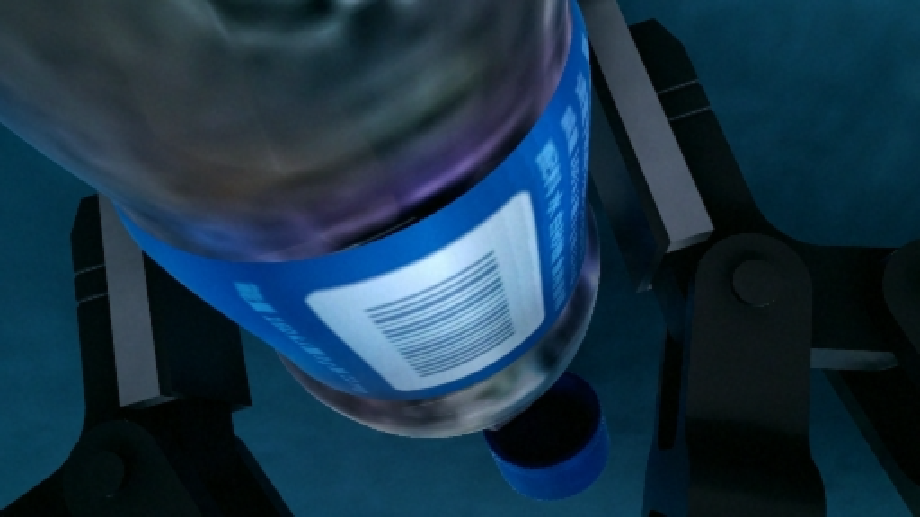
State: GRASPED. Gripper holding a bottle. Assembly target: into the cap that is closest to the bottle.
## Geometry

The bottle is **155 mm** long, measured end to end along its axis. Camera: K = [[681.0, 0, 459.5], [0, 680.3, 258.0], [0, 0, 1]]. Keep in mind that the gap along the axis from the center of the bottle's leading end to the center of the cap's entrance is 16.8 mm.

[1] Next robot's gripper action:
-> Swing the bottle's tail end 19.5° farther from the camera, pivoting on its leading end. Move the bottle 9.4 mm right and 2.8 mm closer to the camera. Then guide it straight in.
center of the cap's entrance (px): (540, 414)
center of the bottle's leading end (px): (486, 379)
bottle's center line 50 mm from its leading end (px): (439, 284)
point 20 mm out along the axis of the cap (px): (522, 365)
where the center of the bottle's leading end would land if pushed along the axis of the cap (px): (503, 420)
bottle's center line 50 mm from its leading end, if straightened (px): (418, 223)
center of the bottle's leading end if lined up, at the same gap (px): (525, 373)
